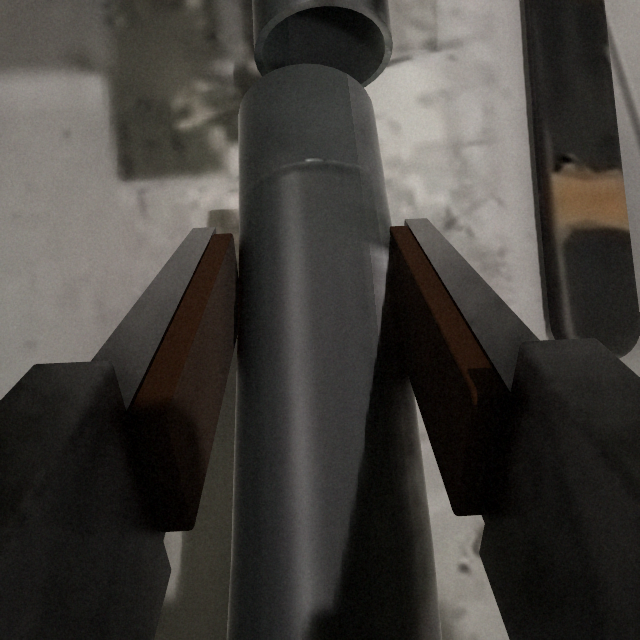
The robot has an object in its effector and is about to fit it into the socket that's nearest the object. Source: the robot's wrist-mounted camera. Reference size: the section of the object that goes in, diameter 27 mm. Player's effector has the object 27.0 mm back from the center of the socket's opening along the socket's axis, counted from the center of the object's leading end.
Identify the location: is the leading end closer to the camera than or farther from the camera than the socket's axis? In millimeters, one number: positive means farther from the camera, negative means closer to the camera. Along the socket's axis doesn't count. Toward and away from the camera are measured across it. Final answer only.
-15
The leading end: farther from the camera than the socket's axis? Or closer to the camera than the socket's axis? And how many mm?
closer, 15 mm
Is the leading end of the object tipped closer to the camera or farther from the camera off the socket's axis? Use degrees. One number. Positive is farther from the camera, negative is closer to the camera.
14
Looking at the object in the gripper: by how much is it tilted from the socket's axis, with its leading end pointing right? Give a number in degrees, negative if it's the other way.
1
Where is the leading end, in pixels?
(306, 123)
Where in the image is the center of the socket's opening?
(323, 54)
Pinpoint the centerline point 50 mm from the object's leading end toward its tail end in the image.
(316, 361)
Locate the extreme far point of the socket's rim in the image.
(324, 93)
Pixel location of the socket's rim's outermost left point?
(261, 59)
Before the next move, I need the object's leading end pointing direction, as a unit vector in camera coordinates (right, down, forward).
[-0.04, -0.91, 0.40]
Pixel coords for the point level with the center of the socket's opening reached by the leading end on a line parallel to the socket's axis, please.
(299, 5)
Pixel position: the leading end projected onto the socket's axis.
(330, 159)
